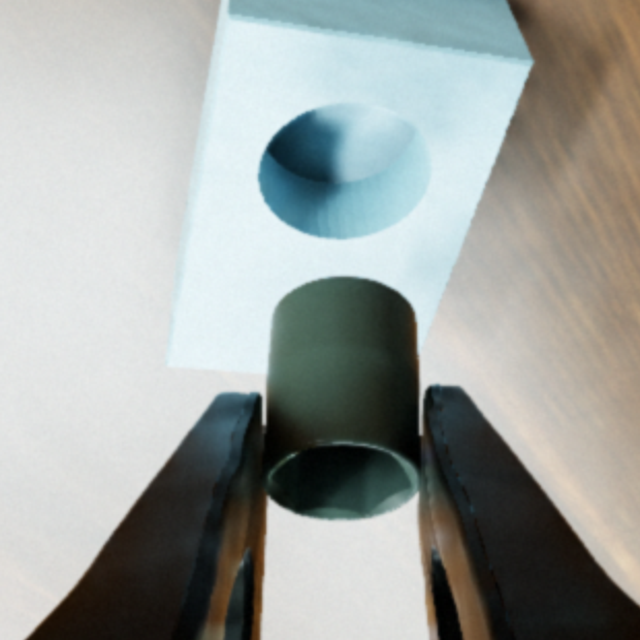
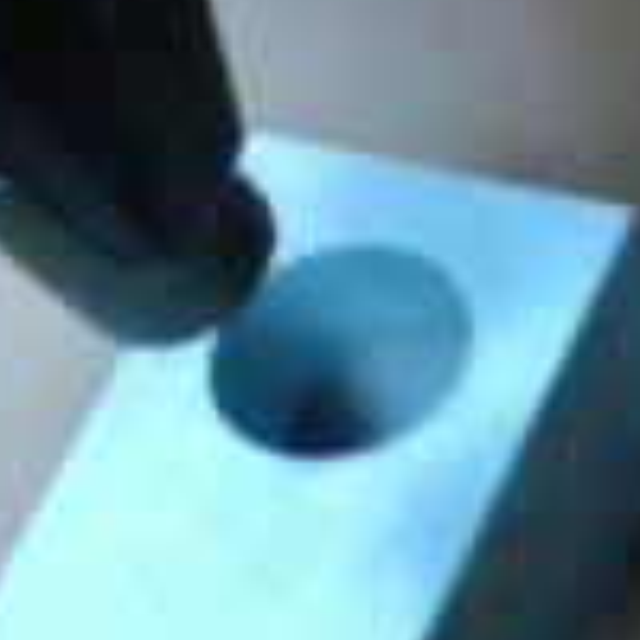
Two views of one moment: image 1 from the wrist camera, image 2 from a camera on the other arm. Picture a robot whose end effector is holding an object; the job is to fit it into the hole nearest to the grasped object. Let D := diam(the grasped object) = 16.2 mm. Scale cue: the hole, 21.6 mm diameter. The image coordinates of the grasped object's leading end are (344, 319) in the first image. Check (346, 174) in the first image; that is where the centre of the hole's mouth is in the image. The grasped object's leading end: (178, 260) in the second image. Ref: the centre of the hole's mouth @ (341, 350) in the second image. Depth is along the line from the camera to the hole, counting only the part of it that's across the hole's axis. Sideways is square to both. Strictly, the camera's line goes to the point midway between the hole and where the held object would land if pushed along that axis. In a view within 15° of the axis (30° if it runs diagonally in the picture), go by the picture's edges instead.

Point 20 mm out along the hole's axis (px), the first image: (360, 294)
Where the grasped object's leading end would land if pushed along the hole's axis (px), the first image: (333, 213)
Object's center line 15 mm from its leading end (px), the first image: (342, 444)
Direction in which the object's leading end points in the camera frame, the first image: [-0.02, -0.64, 0.77]
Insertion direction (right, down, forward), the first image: [-0.11, -0.56, 0.82]
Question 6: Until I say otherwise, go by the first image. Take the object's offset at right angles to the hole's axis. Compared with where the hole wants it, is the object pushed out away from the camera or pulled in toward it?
Pushed out
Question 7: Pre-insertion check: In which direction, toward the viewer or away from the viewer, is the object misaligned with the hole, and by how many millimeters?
Away from the viewer, 6.0 mm
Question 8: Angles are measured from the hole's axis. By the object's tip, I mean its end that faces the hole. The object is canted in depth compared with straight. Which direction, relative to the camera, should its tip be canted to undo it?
Away from the camera
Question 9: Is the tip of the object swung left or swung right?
It's swung right.
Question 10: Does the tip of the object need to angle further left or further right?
Further left
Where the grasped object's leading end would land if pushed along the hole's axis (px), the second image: (305, 412)
